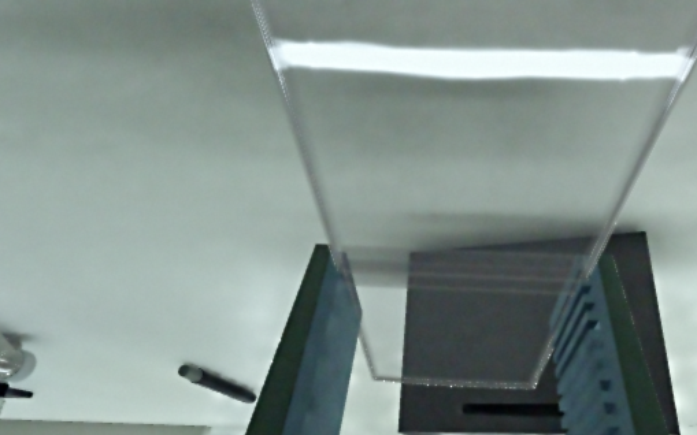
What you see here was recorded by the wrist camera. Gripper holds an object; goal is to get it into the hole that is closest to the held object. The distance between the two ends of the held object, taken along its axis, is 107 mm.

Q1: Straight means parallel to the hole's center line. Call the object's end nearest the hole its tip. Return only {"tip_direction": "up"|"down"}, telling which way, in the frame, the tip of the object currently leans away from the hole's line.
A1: {"tip_direction": "down"}
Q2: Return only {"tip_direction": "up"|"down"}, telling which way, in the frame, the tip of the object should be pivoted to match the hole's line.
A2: {"tip_direction": "up"}
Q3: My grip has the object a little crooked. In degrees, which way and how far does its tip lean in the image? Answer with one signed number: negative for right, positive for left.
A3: 12°
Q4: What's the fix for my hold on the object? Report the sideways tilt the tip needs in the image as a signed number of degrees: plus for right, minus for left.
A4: 12°
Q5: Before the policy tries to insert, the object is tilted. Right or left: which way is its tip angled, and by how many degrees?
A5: Left, 12 degrees
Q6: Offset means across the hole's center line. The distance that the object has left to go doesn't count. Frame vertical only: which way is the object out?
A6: Toward the top
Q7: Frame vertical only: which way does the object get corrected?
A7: Toward the bottom
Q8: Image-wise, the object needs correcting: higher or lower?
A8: Lower
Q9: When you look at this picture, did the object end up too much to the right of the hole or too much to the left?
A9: left
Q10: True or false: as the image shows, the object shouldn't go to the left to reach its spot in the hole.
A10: True
